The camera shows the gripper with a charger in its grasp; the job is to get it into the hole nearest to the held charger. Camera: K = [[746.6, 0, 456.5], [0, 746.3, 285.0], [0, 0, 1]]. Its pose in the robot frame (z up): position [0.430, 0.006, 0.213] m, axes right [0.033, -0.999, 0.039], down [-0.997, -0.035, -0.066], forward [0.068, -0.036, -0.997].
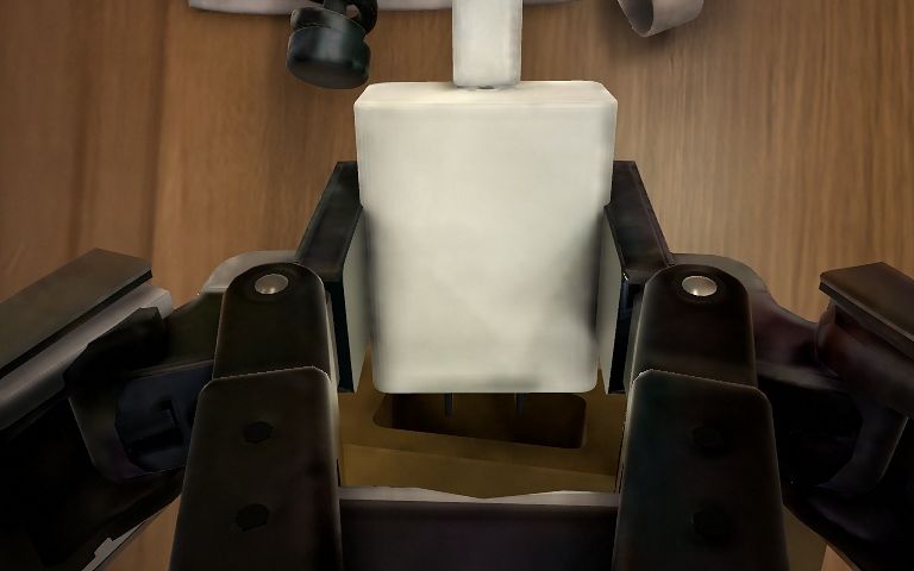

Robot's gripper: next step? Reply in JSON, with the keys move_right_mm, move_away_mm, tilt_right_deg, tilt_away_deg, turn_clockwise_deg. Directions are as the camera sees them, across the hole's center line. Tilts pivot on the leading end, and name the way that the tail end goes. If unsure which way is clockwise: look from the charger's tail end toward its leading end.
{"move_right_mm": -0.2, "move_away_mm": 7.9, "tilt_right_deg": 3, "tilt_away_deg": 6, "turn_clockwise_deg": 8}

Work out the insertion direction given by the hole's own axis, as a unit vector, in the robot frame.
[-0.93, 0.00, -0.38]

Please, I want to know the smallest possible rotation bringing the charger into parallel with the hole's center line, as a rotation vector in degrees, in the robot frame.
[1, 6, -3]

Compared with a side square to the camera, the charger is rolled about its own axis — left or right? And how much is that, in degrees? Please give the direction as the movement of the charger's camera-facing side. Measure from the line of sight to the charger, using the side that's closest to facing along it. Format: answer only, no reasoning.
right, 1°

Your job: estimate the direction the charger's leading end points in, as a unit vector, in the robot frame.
[-0.88, -0.06, -0.46]

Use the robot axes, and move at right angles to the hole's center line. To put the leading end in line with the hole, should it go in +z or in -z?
-z

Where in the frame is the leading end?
(484, 407)

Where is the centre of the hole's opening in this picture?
(483, 409)

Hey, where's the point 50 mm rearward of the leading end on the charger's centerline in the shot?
(484, 131)

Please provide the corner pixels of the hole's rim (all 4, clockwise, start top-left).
(395, 375), (586, 395), (587, 451), (368, 425)

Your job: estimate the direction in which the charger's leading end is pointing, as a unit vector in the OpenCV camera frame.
[0.01, 0.91, 0.41]

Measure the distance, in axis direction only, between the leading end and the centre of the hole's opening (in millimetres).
5 mm

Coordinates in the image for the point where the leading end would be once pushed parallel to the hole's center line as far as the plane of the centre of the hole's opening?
(482, 430)

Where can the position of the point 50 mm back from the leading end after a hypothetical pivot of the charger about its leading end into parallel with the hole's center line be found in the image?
(501, 126)
